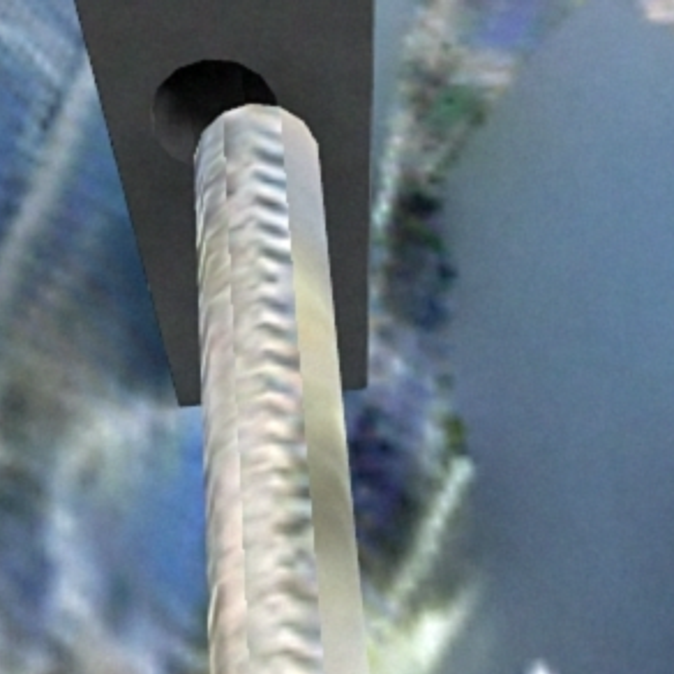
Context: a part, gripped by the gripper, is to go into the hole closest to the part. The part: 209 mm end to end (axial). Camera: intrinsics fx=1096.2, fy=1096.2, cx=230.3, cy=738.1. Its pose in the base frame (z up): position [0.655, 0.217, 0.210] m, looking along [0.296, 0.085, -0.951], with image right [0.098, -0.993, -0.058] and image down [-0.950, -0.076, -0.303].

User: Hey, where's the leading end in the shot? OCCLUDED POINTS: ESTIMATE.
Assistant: (256, 161)

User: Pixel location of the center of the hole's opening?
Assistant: (213, 116)

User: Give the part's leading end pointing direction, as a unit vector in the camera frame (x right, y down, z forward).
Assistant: [-0.03, -0.91, 0.41]

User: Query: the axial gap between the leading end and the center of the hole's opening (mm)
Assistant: 10.8 mm

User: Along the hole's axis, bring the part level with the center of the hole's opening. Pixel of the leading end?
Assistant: (253, 103)

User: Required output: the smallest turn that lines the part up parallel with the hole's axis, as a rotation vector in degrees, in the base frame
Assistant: [1, -6, 0]

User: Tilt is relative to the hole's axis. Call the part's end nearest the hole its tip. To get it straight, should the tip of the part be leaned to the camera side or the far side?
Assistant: Lean it 6° to the camera side.

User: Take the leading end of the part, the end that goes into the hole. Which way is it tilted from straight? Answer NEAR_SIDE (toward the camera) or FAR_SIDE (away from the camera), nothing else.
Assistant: FAR_SIDE

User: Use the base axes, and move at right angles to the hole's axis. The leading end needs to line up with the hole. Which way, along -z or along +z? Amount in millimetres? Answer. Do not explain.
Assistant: -z, 1.8 mm

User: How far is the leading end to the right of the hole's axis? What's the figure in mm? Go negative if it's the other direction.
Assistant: 5.9

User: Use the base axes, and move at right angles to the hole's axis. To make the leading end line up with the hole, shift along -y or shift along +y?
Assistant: +y

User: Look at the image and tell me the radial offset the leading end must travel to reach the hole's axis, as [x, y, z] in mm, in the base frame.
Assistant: [-0.8, 5.9, -1.8]

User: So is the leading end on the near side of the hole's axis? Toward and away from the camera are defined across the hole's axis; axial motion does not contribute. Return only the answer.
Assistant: yes

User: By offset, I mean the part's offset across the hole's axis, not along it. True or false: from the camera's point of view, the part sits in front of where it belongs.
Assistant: True
